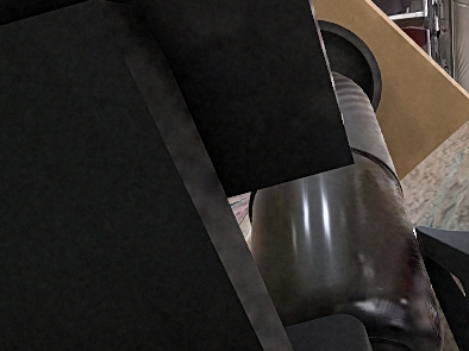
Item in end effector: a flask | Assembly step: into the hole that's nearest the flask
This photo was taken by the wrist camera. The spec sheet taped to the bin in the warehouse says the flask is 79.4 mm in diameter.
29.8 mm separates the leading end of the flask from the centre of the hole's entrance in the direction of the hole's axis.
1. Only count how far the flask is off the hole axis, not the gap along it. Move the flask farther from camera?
No
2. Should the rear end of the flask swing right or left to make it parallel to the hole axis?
Left
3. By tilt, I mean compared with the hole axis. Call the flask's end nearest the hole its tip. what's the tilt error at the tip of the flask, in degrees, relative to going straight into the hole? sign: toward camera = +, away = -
-4°
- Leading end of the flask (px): [317, 127]
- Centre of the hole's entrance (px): [316, 90]
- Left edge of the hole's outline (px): [256, 87]
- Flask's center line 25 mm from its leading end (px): [320, 145]
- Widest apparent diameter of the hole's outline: 118 px
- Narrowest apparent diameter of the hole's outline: 109 px
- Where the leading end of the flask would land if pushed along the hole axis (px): [317, 106]
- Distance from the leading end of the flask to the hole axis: 13 mm
